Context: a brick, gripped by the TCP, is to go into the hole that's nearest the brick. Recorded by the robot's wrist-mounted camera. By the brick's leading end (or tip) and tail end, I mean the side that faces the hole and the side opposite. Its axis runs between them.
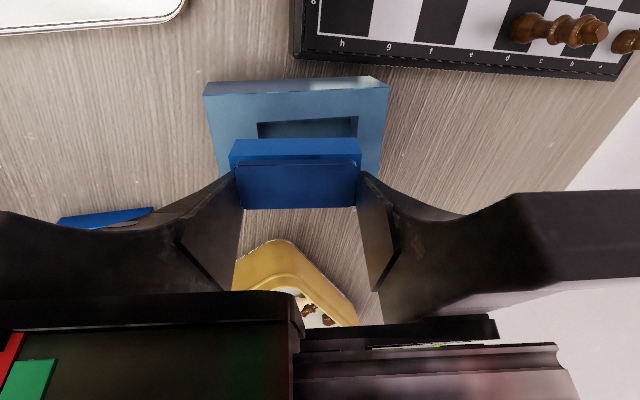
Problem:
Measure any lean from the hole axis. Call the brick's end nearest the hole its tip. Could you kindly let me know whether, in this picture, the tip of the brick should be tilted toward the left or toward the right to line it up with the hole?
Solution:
The tip should be tilted toward the left.
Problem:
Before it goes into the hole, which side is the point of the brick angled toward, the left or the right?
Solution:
It's angled toward the right.
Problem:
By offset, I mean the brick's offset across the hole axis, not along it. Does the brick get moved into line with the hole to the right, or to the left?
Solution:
right
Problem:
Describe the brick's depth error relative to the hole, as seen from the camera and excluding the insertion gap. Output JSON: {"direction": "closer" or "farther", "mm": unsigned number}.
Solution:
{"direction": "closer", "mm": 5}
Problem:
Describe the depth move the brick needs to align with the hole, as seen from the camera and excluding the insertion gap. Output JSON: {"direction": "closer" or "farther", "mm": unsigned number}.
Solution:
{"direction": "farther", "mm": 5}
